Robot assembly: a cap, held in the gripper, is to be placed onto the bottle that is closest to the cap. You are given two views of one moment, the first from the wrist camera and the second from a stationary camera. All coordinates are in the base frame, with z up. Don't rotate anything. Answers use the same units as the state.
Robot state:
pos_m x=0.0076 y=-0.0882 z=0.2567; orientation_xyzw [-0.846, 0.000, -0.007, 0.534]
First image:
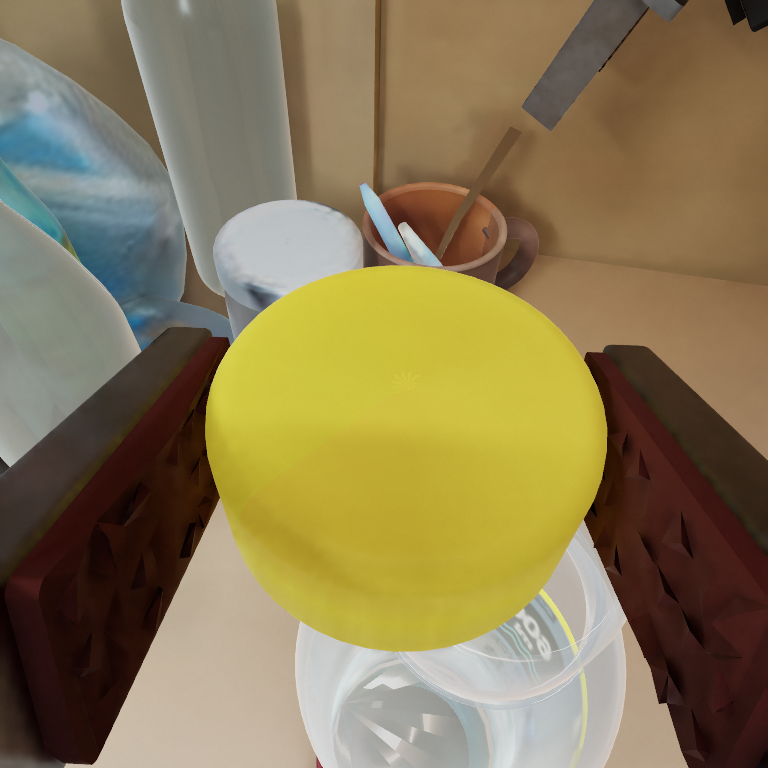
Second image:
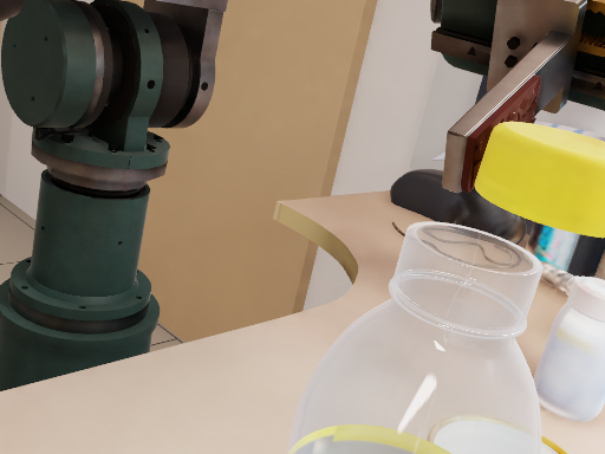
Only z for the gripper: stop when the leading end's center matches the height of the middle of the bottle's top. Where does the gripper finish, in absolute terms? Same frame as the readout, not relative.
x=0.0076 y=-0.0882 z=0.2396
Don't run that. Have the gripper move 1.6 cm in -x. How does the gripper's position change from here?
x=-0.0160 y=0.0000 z=0.0000
